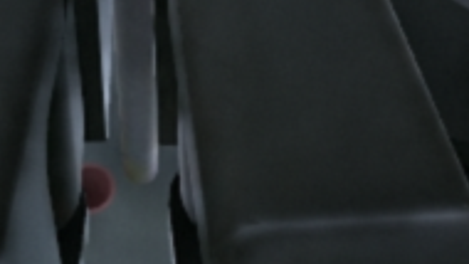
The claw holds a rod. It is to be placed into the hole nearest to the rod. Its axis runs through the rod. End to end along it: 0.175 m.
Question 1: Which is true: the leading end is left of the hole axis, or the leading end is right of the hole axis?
Right
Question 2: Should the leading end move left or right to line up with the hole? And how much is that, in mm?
Left, 10 mm
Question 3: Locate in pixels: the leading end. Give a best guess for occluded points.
x=140, y=170
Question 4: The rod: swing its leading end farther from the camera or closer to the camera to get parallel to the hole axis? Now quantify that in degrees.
Farther, 1 degree
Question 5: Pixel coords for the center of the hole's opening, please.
x=88, y=187
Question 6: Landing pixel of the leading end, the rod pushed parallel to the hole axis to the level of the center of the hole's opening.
x=140, y=171
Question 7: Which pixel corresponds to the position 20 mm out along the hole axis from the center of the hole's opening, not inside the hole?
x=79, y=132
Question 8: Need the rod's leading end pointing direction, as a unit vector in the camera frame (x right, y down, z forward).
[0.01, 0.56, 0.83]
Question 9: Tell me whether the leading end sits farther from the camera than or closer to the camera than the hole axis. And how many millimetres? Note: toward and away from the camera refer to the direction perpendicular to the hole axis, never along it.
Farther, 2 mm
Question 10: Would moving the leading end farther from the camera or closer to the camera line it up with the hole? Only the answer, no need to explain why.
Closer
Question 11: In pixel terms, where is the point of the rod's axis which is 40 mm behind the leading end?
x=135, y=37
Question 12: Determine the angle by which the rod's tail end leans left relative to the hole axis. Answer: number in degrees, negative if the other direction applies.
0
